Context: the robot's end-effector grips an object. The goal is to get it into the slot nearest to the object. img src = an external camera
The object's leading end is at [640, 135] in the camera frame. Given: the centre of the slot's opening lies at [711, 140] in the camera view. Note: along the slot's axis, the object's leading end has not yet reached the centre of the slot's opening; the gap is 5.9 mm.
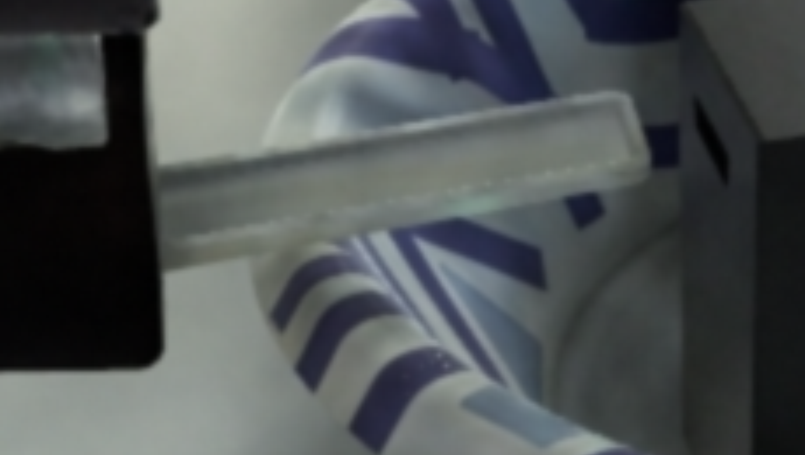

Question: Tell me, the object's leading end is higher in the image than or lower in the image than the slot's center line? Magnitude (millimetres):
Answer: 1.4 mm higher
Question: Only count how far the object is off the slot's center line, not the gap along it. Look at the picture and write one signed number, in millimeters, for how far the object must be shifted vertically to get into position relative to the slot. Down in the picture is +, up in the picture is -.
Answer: +1.4 mm
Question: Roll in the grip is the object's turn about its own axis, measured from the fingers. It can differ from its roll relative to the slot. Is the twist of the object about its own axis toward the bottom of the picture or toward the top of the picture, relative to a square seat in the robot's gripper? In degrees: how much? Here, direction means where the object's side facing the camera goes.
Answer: 12° down
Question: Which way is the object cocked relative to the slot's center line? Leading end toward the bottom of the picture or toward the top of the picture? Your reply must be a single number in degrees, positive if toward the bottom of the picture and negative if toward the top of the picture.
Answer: -1
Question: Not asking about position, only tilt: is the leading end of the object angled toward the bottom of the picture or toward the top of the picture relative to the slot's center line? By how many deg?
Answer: 1° up
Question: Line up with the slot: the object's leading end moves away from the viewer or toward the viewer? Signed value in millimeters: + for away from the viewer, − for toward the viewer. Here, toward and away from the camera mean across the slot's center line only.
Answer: 0.7
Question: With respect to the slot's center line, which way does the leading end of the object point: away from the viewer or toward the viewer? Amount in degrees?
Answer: 1° toward
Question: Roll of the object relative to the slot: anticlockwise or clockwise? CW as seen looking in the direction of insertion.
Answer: clockwise
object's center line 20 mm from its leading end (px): [407, 178]
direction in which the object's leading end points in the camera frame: [0.97, -0.17, -0.15]
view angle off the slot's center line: 78°
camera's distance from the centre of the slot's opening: 16.9 cm
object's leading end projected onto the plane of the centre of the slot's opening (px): [710, 123]
